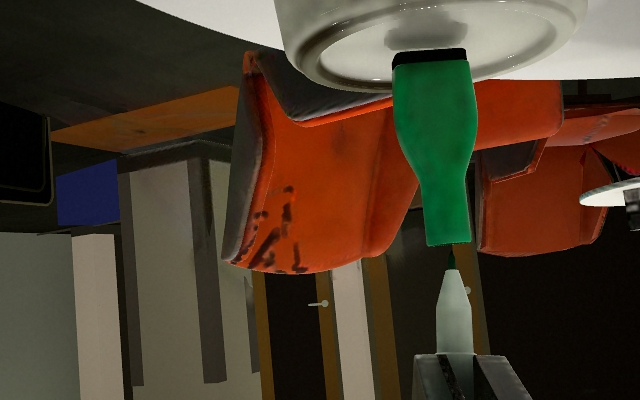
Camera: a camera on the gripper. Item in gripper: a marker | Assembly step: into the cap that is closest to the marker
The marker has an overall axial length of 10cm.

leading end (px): [451, 249]
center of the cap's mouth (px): [449, 244]
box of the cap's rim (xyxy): [430, 242, 468, 246]
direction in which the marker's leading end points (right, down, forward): [0.01, -0.97, 0.24]
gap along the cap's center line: 1.4 mm
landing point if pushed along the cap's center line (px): [450, 243]
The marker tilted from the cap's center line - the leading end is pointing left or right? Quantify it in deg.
right, 4 degrees
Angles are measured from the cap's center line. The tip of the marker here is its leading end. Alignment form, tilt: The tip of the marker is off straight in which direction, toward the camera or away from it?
The tip is off straight by 8° away from the camera.
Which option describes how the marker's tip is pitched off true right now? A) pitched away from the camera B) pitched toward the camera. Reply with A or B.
A
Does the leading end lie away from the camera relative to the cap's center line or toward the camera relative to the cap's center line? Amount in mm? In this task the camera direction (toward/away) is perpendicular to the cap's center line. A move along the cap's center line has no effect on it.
Unclear from this view: somewhere between 9.0 mm toward and 15.0 mm away. A closer look or another angle would help.
